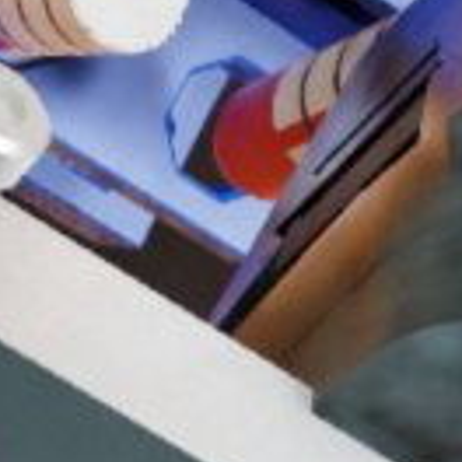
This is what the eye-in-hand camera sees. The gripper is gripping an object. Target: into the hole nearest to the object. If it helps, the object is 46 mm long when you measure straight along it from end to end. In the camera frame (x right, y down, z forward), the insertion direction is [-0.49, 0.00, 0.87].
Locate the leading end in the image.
(253, 150)
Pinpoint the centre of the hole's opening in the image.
(229, 129)
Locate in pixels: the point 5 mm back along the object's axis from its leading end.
(284, 136)
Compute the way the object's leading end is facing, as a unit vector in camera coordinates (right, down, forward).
[-0.48, 0.22, 0.85]
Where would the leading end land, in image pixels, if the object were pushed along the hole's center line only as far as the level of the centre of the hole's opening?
(199, 148)
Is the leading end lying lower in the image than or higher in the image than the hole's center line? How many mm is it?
Lower, 2 mm
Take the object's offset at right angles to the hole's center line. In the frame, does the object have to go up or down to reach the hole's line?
It has to go up in the frame.
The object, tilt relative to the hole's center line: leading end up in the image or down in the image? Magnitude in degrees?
Down, 13 degrees
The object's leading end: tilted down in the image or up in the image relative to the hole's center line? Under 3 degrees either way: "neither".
Down
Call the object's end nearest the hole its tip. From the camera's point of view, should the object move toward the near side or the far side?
Toward the far side.
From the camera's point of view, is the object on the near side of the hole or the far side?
The near side.
